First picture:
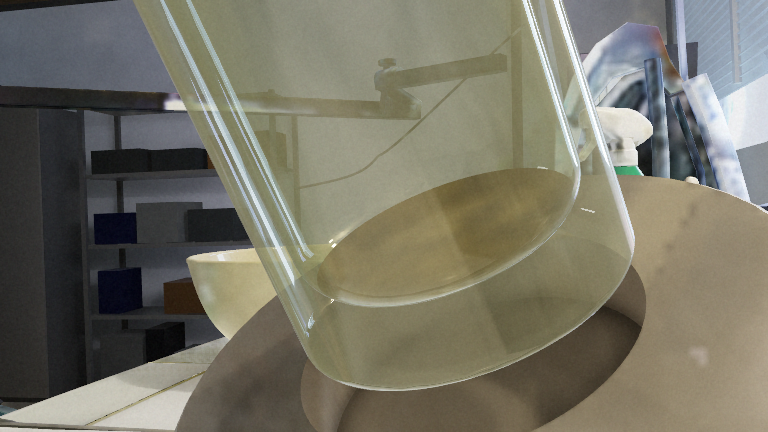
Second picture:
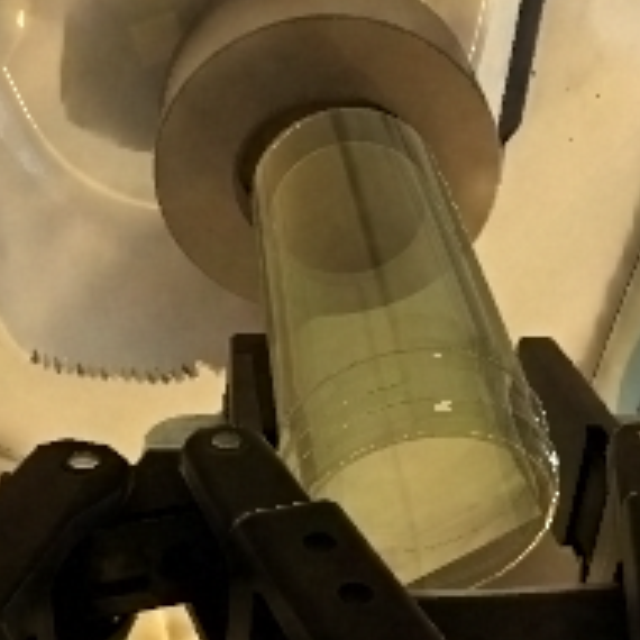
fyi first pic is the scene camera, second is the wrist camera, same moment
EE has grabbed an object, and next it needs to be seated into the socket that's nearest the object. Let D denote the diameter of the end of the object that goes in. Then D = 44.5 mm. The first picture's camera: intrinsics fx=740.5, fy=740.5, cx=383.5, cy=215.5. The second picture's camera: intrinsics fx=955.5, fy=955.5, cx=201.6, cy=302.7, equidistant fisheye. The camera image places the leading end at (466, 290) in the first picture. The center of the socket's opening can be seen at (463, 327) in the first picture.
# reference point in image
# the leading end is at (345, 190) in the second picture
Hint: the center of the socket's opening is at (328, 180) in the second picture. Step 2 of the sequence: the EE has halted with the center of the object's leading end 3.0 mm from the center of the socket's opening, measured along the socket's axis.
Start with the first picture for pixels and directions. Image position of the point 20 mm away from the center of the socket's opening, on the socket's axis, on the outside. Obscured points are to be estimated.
(410, 192)

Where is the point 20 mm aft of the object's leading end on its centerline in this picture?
(412, 153)

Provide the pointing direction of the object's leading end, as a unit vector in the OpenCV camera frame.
[0.37, 0.88, 0.31]

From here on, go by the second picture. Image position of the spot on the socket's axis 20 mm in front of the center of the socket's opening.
(333, 226)

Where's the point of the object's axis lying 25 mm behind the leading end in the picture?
(360, 248)

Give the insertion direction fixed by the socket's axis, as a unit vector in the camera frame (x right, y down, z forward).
[0.06, -0.62, 0.78]

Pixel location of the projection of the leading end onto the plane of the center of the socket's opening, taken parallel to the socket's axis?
(344, 183)

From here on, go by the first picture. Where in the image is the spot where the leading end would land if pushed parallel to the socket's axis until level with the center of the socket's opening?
(473, 309)

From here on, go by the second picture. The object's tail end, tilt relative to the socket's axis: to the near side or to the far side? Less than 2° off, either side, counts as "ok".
ok

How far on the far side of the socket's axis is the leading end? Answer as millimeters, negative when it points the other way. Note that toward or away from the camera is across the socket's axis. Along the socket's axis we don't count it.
+1.4

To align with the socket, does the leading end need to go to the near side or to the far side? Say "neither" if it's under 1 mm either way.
near side

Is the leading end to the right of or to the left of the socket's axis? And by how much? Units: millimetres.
right, 3.6 mm

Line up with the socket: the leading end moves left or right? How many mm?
left, 3.6 mm

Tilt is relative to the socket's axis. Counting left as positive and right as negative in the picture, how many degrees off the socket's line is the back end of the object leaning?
-4°

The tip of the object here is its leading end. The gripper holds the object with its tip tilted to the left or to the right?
The tip is tilted to the left.
